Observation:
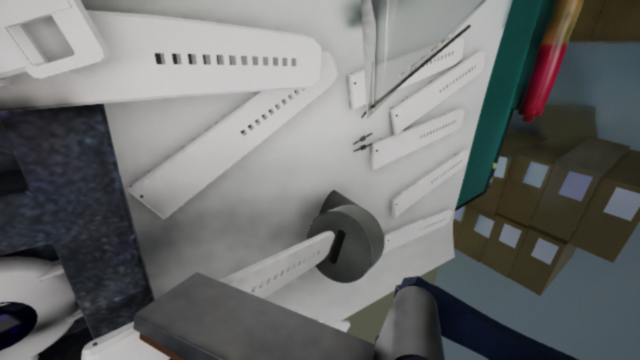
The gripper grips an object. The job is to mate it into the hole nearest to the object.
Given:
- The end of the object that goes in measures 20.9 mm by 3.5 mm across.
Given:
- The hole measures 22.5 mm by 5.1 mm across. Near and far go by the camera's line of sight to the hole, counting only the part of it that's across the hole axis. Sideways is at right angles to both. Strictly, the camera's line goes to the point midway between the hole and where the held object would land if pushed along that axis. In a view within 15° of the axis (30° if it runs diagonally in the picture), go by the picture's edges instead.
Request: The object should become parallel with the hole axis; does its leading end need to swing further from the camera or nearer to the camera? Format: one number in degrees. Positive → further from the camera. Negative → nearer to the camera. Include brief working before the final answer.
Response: If it were straight, the object would be seen about 33° from end-on
It's seen about 34° from end-on
Its back end leans 34 - 33 = 1° further from the camera, so its leading end points nearer to the camera
=> +1
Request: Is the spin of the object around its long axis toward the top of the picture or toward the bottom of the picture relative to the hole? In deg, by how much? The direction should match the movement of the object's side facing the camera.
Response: 3 deg down
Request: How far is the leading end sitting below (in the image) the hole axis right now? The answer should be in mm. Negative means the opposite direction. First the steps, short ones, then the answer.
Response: Leading end at (331, 242), hole at (337, 247)
Gap along the axis ≈ 0.9 mm
Pushed straight in, it lands at (331, 241)
Its miss has a component of 7.2 px toward the top of the picture
Scale that way ≈ 1.71 px/mm
Offset = 7.2 / 1.71 = 4.2 mm
=> -4.2
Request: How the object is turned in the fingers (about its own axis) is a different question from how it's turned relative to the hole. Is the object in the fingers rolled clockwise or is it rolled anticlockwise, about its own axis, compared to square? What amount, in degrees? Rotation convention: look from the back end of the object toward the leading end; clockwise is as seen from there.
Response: 3 deg clockwise
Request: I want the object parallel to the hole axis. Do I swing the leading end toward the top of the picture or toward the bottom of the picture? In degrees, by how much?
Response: 1 deg up
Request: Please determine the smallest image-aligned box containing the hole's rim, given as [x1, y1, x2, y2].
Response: [328, 228, 346, 265]
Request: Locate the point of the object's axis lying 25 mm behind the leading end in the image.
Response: (307, 255)
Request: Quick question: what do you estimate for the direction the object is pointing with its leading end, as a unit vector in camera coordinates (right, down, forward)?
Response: [0.52, -0.09, 0.85]
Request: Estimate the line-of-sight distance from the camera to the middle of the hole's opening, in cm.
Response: 17.2 cm
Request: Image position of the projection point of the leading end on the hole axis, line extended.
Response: (336, 247)
